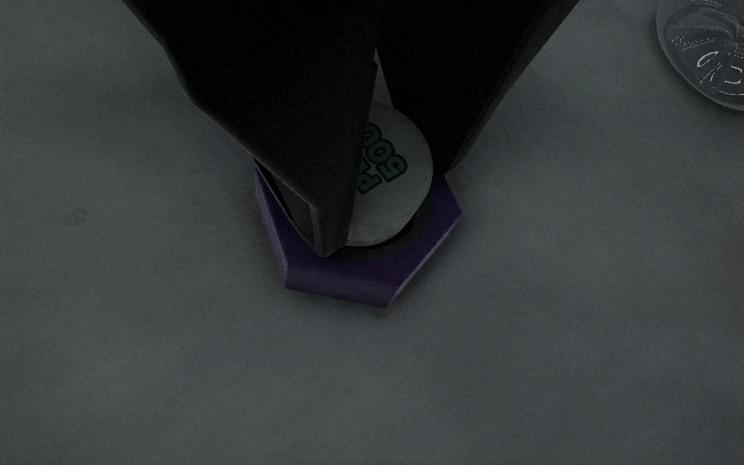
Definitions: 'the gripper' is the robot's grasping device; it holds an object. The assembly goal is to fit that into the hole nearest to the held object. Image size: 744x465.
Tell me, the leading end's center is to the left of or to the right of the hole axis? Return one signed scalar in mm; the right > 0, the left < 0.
-1.6

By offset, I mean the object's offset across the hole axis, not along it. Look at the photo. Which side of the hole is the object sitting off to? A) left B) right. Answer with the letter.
A

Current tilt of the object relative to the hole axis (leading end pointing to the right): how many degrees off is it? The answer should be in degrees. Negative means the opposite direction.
-5

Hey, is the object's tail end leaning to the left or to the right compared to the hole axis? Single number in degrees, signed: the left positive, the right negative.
-5

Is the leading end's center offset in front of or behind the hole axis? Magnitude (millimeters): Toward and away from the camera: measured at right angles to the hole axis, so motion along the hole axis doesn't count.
In front, 1.4 mm

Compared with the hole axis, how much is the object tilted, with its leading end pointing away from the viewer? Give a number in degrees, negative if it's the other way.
4

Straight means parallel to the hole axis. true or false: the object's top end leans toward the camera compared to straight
true
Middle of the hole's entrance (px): x=360, y=189
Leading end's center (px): x=354, y=185
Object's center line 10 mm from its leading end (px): x=363, y=167
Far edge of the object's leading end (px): x=370, y=132
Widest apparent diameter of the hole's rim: 129 px
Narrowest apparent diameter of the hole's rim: 112 px
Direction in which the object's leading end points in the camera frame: [-0.22, 0.32, 0.92]
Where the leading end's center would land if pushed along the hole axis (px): x=352, y=192
